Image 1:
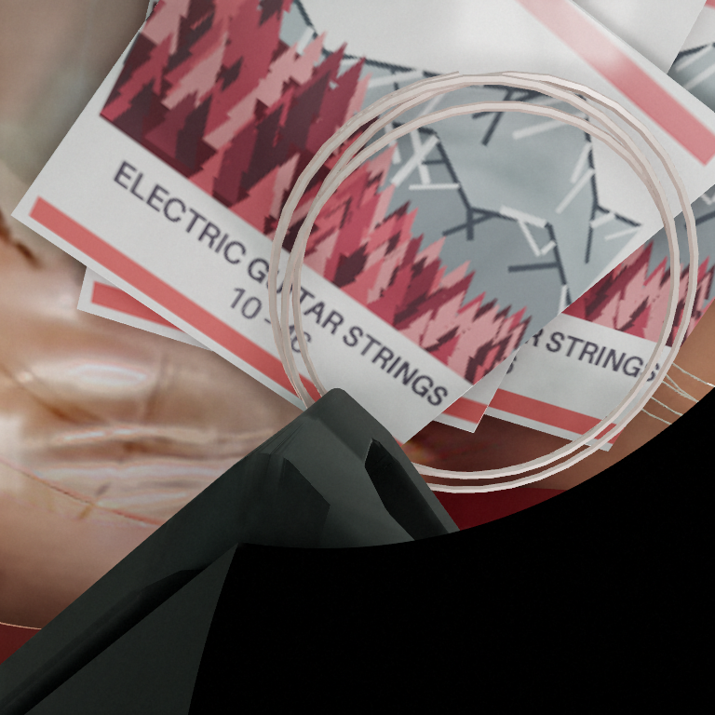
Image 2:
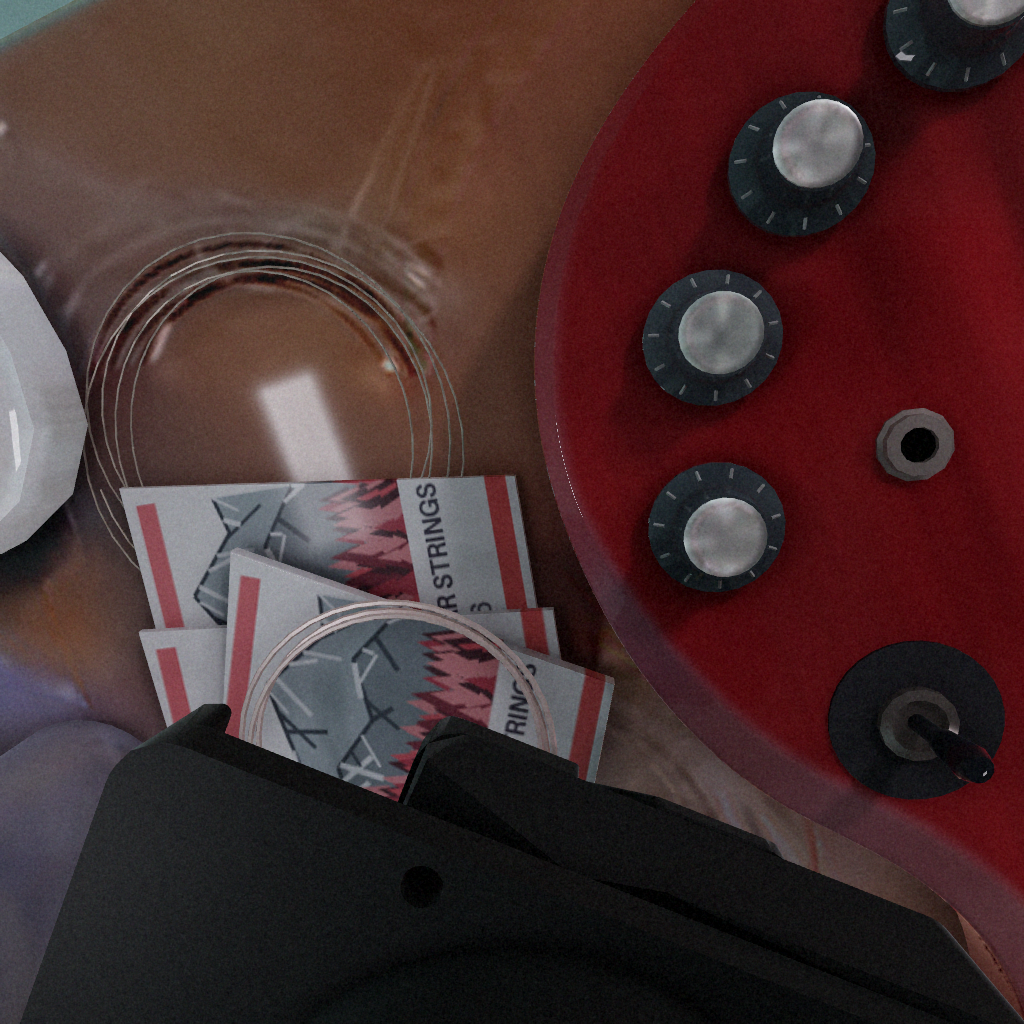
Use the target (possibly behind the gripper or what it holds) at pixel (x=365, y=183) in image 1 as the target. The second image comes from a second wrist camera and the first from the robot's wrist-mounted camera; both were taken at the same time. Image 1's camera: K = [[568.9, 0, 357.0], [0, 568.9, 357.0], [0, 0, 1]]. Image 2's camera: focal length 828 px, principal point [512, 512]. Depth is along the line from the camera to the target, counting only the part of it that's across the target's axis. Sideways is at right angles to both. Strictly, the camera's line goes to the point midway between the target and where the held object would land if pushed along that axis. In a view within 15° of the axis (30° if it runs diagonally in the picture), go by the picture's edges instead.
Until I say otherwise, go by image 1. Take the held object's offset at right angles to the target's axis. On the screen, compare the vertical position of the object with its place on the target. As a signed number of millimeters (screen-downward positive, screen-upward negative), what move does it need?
-17 mm

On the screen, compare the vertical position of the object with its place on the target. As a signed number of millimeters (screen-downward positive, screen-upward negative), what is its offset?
+17 mm

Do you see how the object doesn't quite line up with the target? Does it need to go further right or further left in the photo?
It needs to go further left.

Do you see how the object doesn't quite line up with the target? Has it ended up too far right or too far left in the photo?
It's ended up too far right.

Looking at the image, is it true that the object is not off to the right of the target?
No
